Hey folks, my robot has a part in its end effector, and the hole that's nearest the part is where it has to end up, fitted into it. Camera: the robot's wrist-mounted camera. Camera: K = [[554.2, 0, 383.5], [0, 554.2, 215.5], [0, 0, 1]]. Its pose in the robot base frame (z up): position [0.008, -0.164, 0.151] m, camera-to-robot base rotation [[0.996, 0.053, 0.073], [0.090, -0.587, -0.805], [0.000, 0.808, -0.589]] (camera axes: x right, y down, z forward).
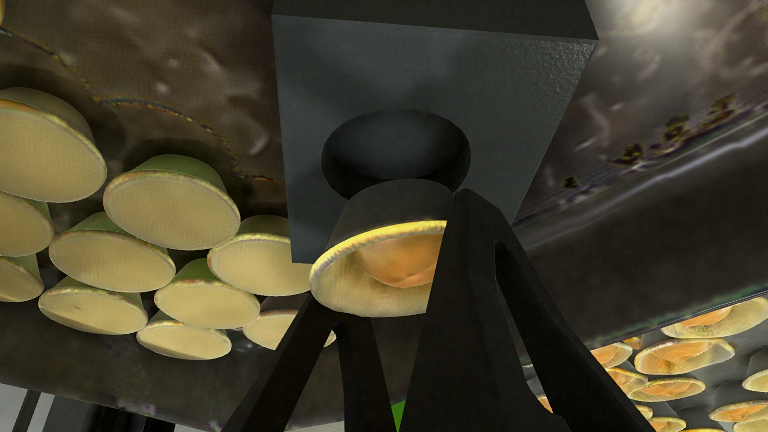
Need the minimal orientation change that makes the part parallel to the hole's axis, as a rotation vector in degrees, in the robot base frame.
[-5, -8, 0]

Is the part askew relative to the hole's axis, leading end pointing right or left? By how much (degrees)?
7° left

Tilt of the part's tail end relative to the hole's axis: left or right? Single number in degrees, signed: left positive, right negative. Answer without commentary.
-7

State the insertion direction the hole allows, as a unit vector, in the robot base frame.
[0.00, 0.00, -1.00]

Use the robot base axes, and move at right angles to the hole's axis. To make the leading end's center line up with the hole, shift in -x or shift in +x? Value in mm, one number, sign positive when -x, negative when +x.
+0.1

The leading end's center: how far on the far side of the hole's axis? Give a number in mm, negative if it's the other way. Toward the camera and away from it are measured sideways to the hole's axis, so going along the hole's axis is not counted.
-0.6

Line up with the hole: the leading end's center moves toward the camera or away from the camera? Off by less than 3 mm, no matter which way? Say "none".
none

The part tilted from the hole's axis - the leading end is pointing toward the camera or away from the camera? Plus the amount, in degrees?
6° toward

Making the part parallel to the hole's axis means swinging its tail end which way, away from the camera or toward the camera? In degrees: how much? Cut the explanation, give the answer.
6° toward

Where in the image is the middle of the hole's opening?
(397, 165)

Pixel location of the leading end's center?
(398, 208)

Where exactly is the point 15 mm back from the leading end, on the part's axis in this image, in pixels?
(406, 255)

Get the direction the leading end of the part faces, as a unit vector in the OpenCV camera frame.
[-0.12, -0.86, 0.50]

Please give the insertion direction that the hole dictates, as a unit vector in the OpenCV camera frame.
[0.00, -0.81, 0.59]

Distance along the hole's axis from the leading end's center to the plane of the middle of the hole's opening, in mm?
17.0 mm

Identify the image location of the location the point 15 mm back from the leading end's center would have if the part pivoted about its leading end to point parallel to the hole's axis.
(399, 253)

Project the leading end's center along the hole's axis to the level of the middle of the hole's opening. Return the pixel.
(397, 163)

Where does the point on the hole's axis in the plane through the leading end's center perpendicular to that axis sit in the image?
(397, 209)
